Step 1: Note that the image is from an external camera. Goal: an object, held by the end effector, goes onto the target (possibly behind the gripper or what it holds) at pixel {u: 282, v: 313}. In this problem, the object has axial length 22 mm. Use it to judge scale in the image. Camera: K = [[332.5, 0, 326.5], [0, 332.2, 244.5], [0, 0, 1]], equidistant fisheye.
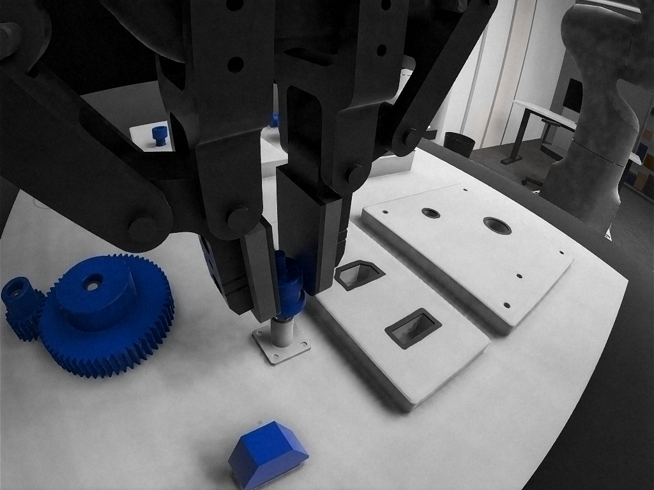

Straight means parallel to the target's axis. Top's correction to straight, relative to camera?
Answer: 5° away from the camera.
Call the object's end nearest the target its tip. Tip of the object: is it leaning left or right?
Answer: Right.
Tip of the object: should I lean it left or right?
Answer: Left.
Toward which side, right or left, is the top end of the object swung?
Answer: left
